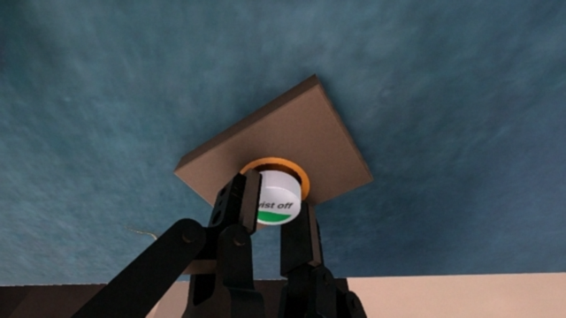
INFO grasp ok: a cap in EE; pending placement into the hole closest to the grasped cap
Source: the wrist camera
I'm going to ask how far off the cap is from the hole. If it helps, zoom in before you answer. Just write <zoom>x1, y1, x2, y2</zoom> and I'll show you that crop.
<zoom>210, 120, 320, 230</zoom>
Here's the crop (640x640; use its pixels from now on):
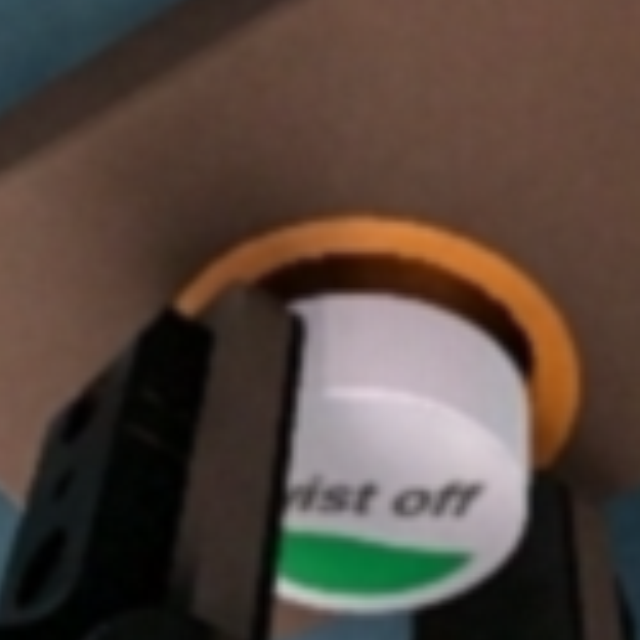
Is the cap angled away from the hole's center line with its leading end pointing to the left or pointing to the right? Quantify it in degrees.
0°
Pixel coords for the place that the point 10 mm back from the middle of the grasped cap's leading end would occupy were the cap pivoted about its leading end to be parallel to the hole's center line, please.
[359, 488]
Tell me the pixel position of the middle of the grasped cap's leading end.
[364, 415]
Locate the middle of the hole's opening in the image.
[366, 392]
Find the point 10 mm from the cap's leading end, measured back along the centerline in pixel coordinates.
[359, 493]
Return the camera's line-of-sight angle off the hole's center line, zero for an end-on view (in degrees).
42
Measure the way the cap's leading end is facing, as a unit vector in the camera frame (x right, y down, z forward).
[0.01, -0.64, 0.77]
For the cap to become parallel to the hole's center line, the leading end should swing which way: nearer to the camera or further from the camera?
Further
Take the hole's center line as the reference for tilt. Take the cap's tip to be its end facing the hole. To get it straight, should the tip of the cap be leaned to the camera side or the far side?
Lean it 4° to the far side.
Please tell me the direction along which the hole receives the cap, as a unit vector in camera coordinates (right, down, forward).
[0.01, -0.58, 0.81]
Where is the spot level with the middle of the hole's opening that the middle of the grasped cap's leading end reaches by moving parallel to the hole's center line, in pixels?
[366, 391]
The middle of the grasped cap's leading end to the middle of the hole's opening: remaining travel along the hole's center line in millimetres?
4 mm
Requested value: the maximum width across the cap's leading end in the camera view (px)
328
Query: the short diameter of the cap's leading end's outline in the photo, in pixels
227
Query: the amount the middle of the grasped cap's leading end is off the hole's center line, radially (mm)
0
